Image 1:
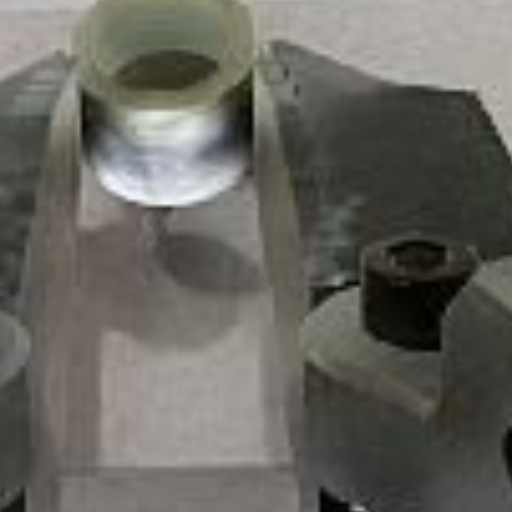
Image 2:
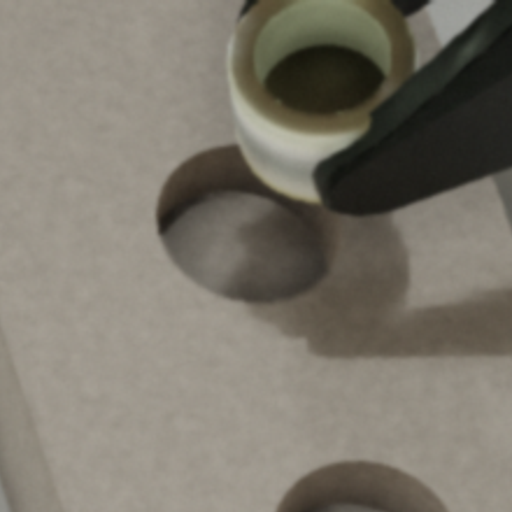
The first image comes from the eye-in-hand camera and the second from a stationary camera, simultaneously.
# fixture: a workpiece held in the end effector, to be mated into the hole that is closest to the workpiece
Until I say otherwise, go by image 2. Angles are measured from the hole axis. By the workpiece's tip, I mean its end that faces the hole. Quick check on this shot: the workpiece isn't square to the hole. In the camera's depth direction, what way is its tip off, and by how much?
Away from the camera, 4°
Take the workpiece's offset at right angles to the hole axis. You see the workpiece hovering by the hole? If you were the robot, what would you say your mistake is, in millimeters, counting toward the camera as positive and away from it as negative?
+1 mm
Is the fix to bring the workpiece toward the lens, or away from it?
Away from the lens, 1 mm.
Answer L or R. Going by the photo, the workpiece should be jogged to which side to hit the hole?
L
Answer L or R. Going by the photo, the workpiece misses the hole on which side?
R
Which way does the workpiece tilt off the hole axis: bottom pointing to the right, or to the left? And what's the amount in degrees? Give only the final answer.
right, 11°
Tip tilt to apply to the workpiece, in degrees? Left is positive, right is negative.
+11°
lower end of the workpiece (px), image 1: (173, 146)
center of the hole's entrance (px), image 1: (231, 213)
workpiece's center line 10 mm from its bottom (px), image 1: (164, 55)
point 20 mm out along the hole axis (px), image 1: (207, 85)
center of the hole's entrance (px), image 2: (249, 223)
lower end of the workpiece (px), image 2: (328, 136)
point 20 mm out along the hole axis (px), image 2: (287, 86)
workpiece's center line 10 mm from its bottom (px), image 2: (323, 67)
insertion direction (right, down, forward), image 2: [-0.22, 0.47, 0.85]
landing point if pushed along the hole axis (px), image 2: (295, 246)
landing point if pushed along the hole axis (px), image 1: (196, 246)
